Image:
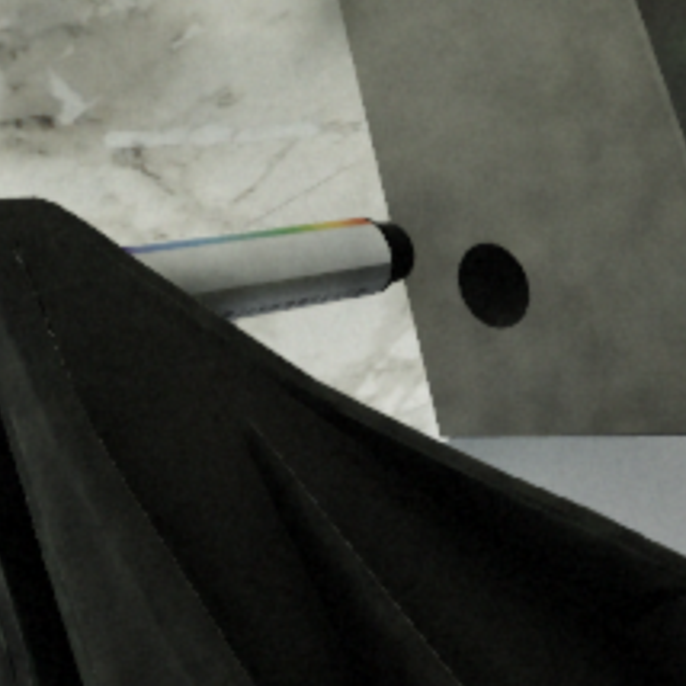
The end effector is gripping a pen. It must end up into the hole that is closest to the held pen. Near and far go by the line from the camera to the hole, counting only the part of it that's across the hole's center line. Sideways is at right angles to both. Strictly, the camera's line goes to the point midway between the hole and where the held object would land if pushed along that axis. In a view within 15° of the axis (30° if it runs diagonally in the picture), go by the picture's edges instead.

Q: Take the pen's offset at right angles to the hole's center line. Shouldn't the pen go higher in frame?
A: No
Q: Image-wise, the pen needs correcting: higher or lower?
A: Lower
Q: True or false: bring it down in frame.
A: True
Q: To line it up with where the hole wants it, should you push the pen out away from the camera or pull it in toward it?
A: Pull in
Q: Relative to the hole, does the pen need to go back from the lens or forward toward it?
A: Forward toward the lens, 3.1 mm.
